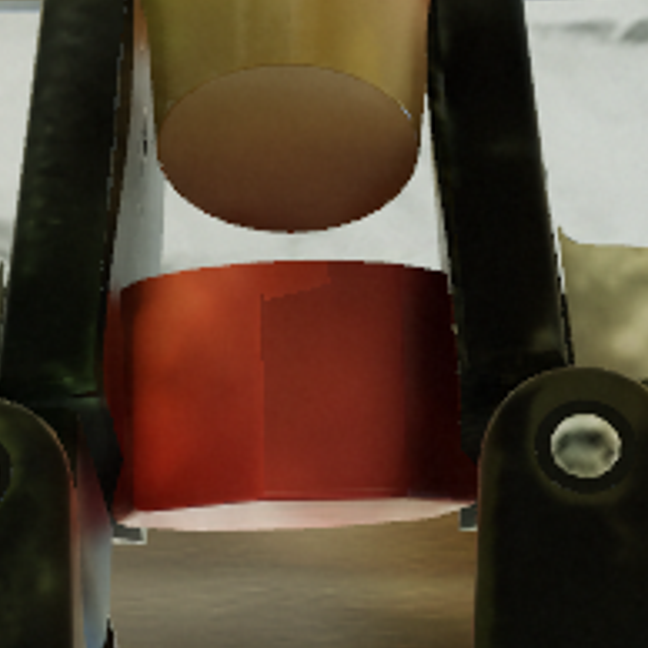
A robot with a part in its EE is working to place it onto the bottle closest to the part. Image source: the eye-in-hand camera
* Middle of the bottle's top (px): (288, 152)
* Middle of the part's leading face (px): (287, 291)
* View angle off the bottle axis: 50°
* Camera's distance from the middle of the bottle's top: 14.8 cm
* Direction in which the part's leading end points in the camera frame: [-0.04, -0.93, 0.37]
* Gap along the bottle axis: 7 mm
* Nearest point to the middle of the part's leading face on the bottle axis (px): (286, 230)
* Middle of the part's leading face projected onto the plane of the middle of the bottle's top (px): (289, 214)
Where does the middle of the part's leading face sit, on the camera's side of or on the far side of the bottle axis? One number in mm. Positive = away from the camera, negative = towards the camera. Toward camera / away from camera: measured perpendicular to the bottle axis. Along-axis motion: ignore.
7
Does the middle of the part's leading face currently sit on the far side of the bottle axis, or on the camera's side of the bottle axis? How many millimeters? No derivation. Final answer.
Far side, 7 mm
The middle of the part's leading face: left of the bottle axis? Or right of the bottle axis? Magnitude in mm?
0 mm
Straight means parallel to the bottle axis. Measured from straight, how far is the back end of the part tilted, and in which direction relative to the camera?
27°, away from the camera
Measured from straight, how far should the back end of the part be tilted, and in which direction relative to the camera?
27°, toward the camera
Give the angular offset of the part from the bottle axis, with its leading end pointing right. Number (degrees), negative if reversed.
-3
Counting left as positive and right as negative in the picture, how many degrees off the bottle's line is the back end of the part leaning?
-3°
